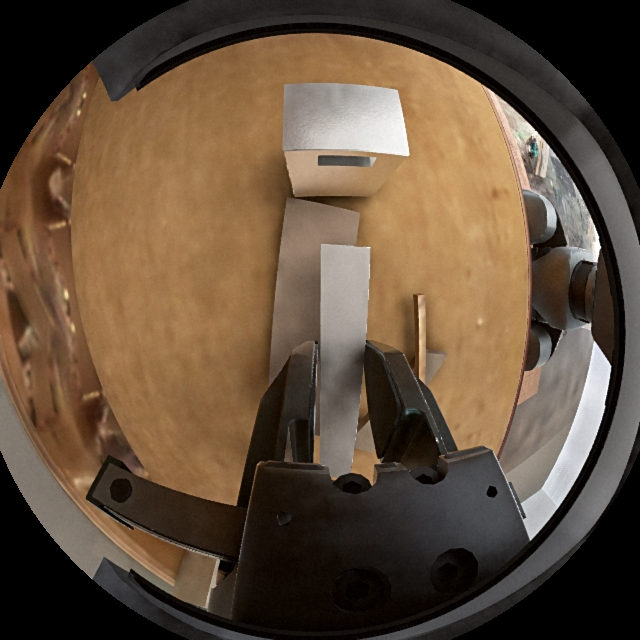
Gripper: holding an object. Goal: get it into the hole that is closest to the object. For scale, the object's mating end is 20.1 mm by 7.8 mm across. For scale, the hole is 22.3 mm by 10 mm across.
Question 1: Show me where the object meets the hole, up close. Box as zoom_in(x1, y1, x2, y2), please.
zoom_in(140, 90, 510, 460)
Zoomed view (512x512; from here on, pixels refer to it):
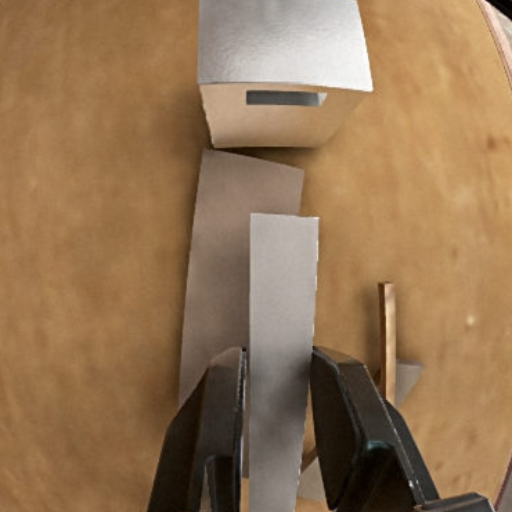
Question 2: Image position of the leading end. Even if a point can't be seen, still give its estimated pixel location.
x=285, y=215
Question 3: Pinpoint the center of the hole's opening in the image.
x=285, y=98
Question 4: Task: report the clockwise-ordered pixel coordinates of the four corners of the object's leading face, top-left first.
x=250, y=213, x=319, y=215, x=317, y=217, x=254, y=215
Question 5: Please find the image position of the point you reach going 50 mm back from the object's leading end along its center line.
x=278, y=372
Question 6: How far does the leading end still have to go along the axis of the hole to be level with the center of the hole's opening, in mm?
34.0 mm
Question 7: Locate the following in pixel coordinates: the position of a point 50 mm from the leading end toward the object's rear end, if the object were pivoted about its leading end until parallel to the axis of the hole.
x=287, y=373
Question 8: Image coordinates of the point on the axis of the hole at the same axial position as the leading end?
x=290, y=211
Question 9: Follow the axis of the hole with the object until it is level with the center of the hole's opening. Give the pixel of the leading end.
x=280, y=111
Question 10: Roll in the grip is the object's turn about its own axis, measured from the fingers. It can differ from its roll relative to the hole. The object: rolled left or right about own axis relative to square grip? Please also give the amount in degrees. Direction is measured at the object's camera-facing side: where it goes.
Left, 8 degrees
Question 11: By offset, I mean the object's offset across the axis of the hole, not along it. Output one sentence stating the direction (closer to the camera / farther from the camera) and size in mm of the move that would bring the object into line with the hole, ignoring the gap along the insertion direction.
Move it 9.7 mm closer to the camera.
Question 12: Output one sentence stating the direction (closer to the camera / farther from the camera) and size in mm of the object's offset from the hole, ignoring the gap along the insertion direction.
The object is 9.7 mm farther from the camera.
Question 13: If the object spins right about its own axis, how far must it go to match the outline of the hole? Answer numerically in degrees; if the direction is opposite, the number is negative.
11
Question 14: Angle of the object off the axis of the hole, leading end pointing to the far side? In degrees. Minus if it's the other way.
-1
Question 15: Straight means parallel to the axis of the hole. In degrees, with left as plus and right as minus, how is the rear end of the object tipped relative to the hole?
+3°
